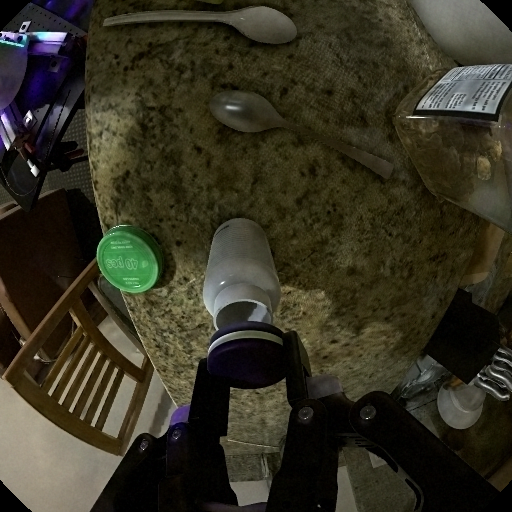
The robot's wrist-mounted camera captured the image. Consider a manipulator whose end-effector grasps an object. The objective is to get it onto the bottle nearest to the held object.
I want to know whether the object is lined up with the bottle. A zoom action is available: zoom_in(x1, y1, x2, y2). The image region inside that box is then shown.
zoom_in(190, 270, 320, 400)
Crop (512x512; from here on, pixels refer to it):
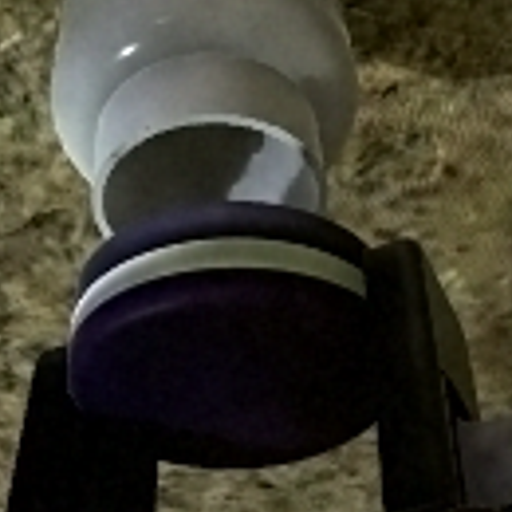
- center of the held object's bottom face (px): (232, 305)
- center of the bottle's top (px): (210, 205)
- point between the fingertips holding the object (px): (247, 338)
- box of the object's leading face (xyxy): [75, 197, 389, 389]
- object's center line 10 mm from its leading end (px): (234, 369)
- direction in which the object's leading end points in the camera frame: [-0.04, -0.49, 0.87]

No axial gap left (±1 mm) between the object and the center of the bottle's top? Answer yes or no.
no
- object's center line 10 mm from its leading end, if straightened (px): (237, 368)
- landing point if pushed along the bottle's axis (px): (225, 202)

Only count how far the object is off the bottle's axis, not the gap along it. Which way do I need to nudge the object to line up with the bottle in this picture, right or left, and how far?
Left, 2 mm

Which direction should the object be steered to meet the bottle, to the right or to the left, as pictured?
It should be steered to the left.
